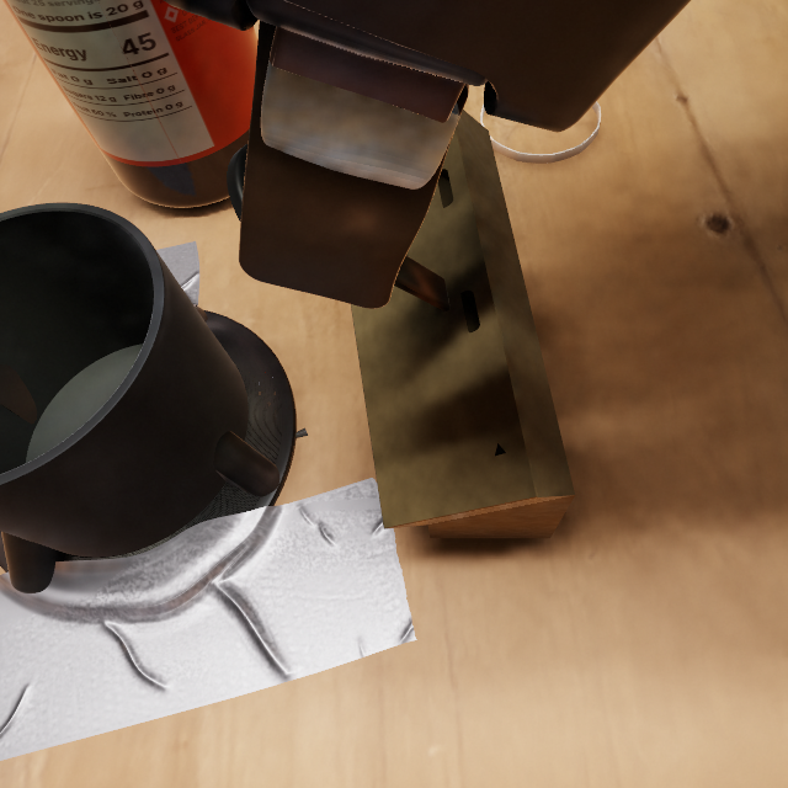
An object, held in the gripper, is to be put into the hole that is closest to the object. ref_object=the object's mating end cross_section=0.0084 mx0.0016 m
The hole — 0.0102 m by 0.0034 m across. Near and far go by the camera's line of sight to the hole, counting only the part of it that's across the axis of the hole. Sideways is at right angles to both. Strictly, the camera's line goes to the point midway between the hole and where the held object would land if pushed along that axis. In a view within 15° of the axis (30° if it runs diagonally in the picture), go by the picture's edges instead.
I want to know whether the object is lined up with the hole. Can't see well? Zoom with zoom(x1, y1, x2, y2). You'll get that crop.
zoom(360, 230, 490, 360)
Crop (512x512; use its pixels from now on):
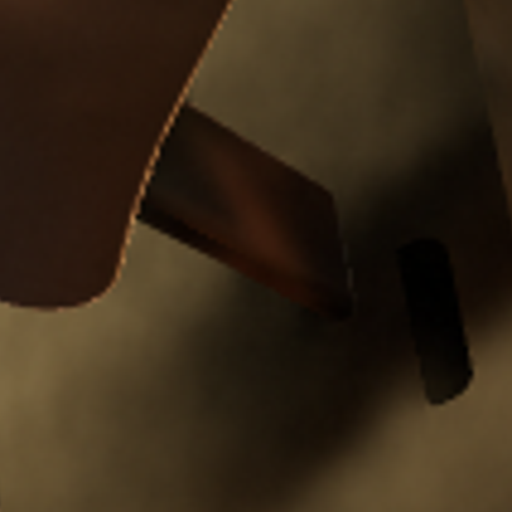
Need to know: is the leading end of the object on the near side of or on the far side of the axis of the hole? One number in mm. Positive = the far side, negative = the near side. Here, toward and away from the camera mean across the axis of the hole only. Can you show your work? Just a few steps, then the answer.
Leading end at x=340, y=257, hole at x=435, y=317
Gap along the axis ≈ 7.8 mm
Pushed straight in, it lands at x=418, y=288
Its miss has a component of 26.9 px to the far side
Scale that way ≈ 13.87 px/mm
Offset = 26.9 / 13.87 = 1.9 mm
=> +1.9
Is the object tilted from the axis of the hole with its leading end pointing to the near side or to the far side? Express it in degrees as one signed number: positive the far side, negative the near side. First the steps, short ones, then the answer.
If it were straight, the object would be seen about 39° from end-on
It's seen about 37° from end-on
Its back end leans 39 - 37 = 2° to the near side, so its leading end points to the far side
=> +2
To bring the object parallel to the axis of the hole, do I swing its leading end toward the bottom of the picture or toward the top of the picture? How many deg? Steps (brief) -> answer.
Leading end at x=340, y=257
10 mm back along its center line: x=239, y=199
If it were straight, that would be at x=229, y=212
The difference has a component of 15.6 px toward the top of the picture
At about 19.54 px/mm, that's 15.6 / 19.54 = 0.8 mm
Its back end leans asin(0.8 / 10) = 5° that way, so its leading end points toward the bottom of the picture
=> 5 degrees up
